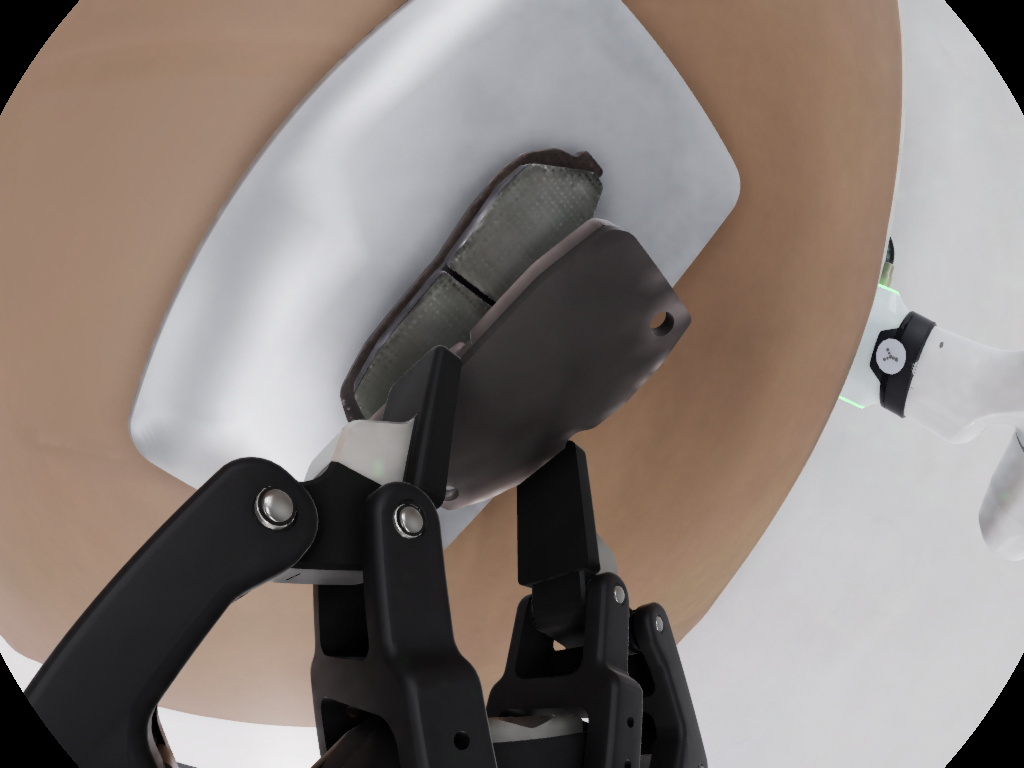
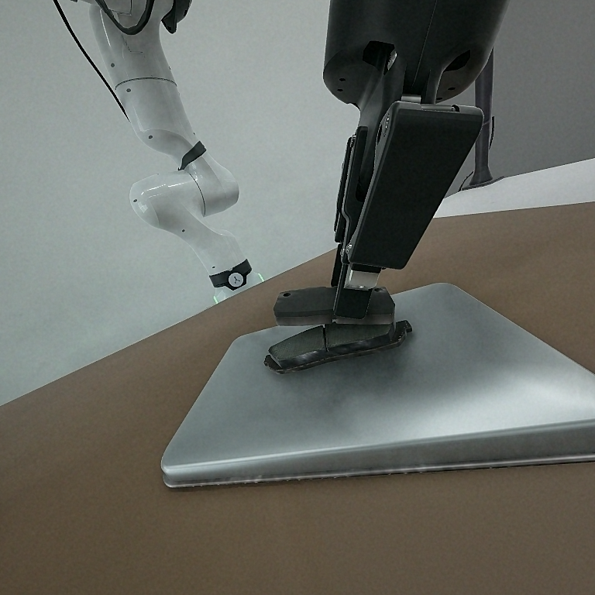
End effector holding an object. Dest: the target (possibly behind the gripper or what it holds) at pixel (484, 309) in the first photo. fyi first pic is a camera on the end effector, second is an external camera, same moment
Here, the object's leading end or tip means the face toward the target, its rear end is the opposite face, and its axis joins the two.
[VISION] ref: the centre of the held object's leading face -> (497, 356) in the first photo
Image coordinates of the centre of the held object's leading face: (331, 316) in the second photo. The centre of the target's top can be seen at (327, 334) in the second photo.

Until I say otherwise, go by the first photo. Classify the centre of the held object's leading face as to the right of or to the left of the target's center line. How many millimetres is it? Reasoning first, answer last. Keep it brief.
Leading end at (497, 356), target at (484, 309)
Gap along the axis ≈ 11.5 mm
Pushed straight on, it lands at (485, 342)
Its miss has a component of 0.5 px right
Scale that way ≈ 3.42 px/mm
Offset = 0.5 / 3.42 = 0.1 mm
Final answer: Right, 0.1 mm
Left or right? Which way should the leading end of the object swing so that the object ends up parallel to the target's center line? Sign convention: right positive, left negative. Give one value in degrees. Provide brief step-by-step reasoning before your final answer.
Leading end at (497, 356)
10 mm back along its center line: (502, 376)
If it were straight, that would be at (511, 371)
The difference has a component of 7.8 px left
At about 3.97 px/mm, that's 7.8 / 3.97 = 2.0 mm
Its rear end leans asin(2.0 / 10) = 12° that way, so its leading end points right
Final answer: -12
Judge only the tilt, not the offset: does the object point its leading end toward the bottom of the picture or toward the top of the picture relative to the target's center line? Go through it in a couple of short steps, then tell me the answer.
Leading end at (497, 356)
10 mm back along its center line: (502, 376)
If it were straight, that would be at (511, 371)
The difference has a component of 5.2 px toward the bottom of the picture
At about 3.79 px/mm, that's 5.2 / 3.79 = 1.4 mm
Its rear end leans asin(1.4 / 10) = 8° that way, so its leading end points toward the top of the picture
Final answer: Up
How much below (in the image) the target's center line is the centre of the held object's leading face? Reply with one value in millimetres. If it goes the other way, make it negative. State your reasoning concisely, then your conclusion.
Leading end at (497, 356), target at (484, 309)
Gap along the axis ≈ 11.5 mm
Pushed straight on, it lands at (485, 342)
Its miss has a component of 33.1 px toward the bottom of the picture
Scale that way ≈ 3.37 px/mm
Offset = 33.1 / 3.37 = 9.8 mm
Final answer: +9.8
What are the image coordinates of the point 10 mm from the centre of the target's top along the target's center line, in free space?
(495, 318)
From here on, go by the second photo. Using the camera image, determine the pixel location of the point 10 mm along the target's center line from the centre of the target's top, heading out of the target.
(323, 324)
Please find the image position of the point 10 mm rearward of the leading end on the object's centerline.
(331, 305)
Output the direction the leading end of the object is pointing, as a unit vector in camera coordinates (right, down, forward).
[0.13, 0.88, 0.45]
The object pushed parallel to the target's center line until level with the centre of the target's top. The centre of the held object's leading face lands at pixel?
(335, 327)
